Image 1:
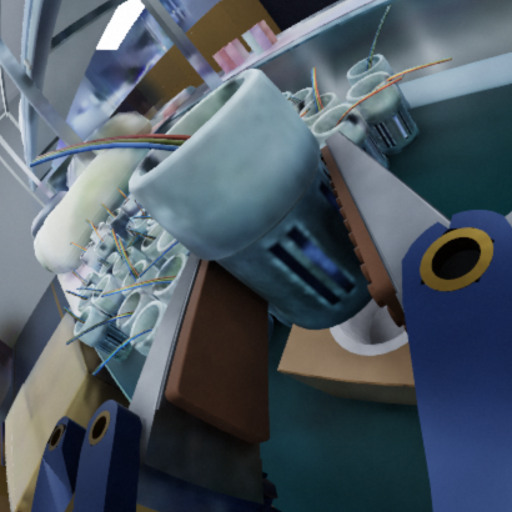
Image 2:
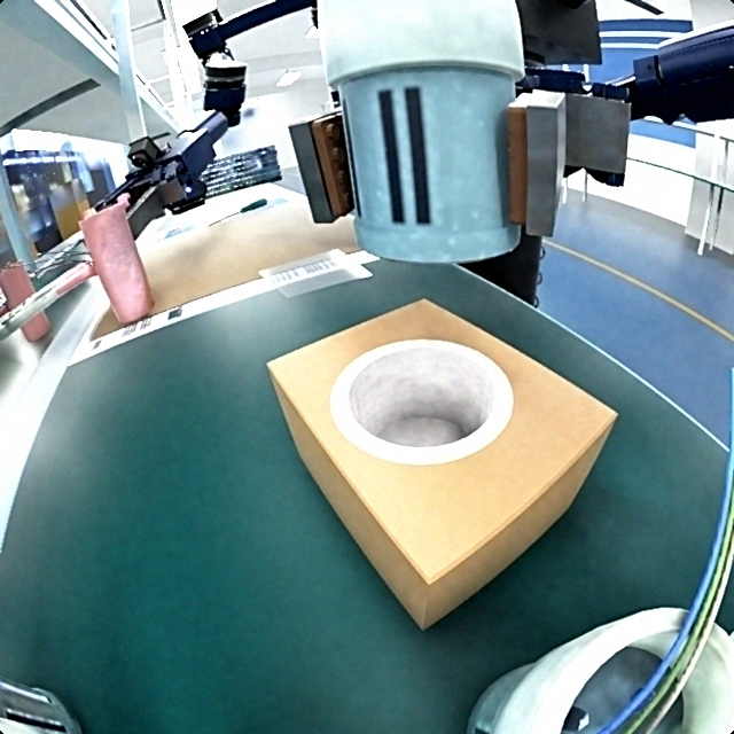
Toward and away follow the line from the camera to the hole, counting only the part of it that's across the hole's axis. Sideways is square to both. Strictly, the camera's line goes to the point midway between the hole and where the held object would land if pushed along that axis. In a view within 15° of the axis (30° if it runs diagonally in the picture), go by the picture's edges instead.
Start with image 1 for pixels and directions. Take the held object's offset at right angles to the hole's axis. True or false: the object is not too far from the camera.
True

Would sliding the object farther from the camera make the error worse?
No
